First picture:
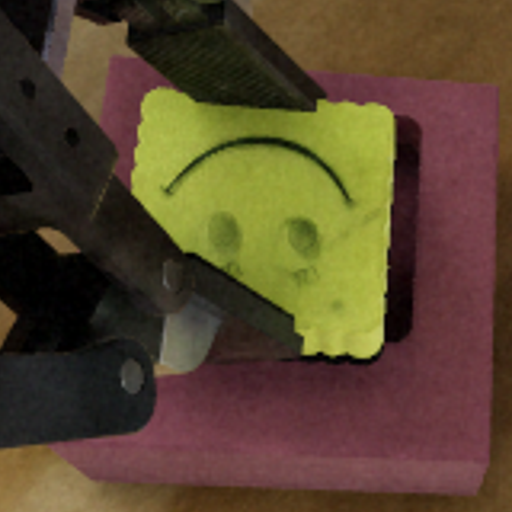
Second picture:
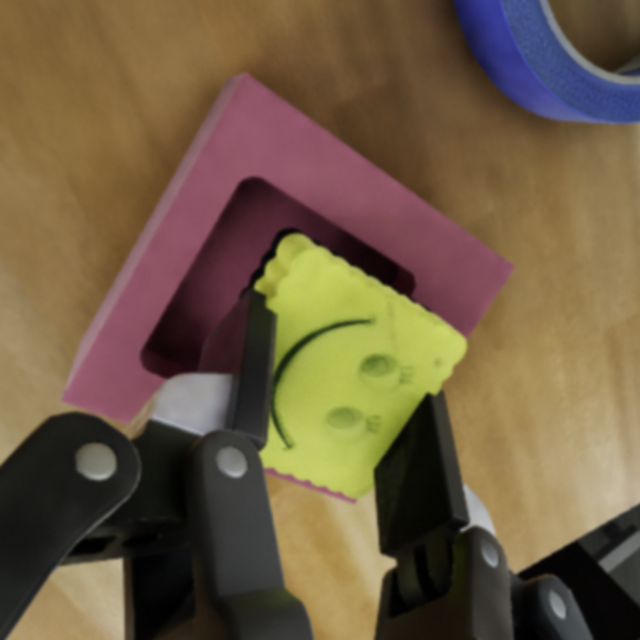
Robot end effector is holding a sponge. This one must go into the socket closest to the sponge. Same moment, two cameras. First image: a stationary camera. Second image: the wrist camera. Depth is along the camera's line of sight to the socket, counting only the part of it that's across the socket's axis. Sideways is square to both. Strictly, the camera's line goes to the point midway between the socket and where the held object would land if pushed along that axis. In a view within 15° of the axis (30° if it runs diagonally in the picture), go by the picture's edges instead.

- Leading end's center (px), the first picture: [270, 249]
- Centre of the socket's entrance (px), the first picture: [290, 218]
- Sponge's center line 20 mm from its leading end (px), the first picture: [260, 210]
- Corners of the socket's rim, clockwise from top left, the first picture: [175, 98], [423, 116], [411, 344], [143, 330]
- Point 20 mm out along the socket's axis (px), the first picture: [282, 177]
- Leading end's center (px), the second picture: [314, 350]
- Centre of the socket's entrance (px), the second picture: [285, 319]
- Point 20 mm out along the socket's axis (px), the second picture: [303, 350]
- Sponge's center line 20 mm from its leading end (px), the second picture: [335, 385]
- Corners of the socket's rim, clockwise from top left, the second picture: [246, 168], [422, 279], [316, 439], [132, 365]
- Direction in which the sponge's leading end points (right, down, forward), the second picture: [-0.32, -0.36, 0.88]
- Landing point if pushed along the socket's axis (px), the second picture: [310, 343]
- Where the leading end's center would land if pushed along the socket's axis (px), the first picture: [272, 257]
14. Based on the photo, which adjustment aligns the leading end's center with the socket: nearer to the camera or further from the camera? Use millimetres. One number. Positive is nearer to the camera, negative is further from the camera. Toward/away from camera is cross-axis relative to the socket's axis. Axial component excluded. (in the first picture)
-8.4
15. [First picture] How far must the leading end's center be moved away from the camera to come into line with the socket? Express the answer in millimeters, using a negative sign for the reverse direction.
8.4
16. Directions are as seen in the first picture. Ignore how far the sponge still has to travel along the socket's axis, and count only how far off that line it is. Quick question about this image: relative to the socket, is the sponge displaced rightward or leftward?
It's displaced leftward.
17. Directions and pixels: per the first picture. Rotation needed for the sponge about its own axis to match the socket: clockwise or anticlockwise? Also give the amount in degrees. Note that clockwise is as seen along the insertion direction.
0.0°
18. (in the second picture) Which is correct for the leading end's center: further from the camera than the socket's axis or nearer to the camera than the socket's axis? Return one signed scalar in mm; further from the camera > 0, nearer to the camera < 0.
9.8
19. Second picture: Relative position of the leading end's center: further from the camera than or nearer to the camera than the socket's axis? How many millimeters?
Further, 9.8 mm
